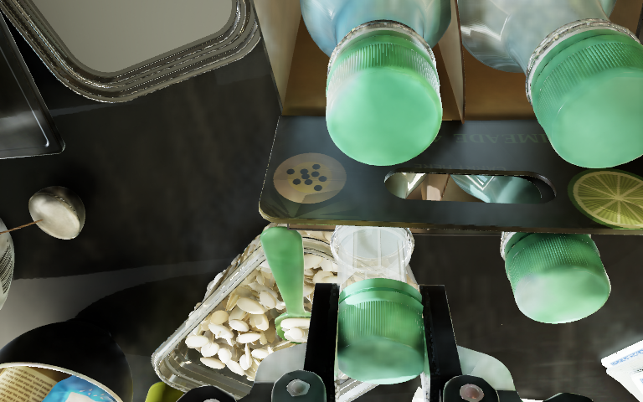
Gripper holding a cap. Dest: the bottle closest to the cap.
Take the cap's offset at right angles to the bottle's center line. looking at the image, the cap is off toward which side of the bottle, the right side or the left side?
the right side
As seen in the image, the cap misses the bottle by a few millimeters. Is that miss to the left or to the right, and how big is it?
To the right, 2.1 mm
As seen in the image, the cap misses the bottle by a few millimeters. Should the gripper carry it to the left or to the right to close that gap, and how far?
To the left, 2.1 mm
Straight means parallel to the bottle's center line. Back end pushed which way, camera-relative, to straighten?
Toward the camera.
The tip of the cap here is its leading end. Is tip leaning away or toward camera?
toward
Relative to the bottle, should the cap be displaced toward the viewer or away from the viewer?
Toward the viewer
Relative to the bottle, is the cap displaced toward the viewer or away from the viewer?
Away from the viewer
